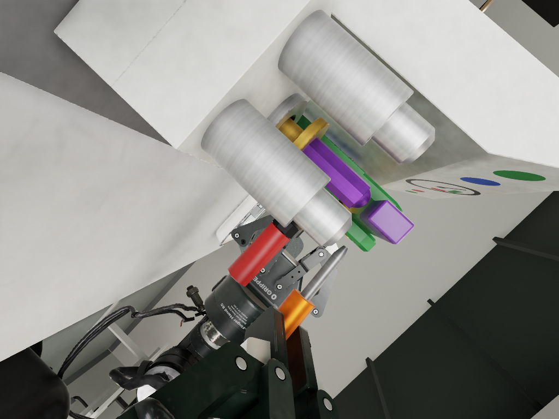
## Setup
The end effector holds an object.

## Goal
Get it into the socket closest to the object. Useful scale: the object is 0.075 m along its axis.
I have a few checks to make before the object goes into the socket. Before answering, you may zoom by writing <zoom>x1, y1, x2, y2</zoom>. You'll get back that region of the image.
<zoom>280, 190, 380, 290</zoom>
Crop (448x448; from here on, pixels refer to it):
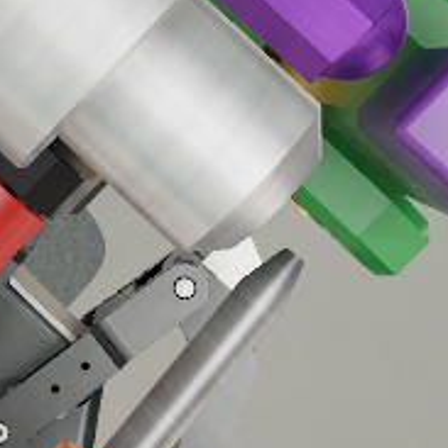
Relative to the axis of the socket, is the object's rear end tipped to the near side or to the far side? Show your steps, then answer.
If it were straight, the object would be seen about 90° from end-on
It's seen about 86° from end-on
Its rear end leans 90 - 86 = 4° to the near side, so its leading end points to the far side
So: Near side
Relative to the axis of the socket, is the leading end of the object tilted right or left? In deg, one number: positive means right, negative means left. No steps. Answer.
-5
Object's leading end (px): x=295, y=254
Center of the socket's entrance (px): x=298, y=203
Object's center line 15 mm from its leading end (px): x=211, y=356
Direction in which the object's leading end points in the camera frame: [0.64, -0.77, 0.03]
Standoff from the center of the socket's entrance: 4.4 mm
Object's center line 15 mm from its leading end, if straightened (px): x=203, y=348
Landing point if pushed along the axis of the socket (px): x=322, y=227
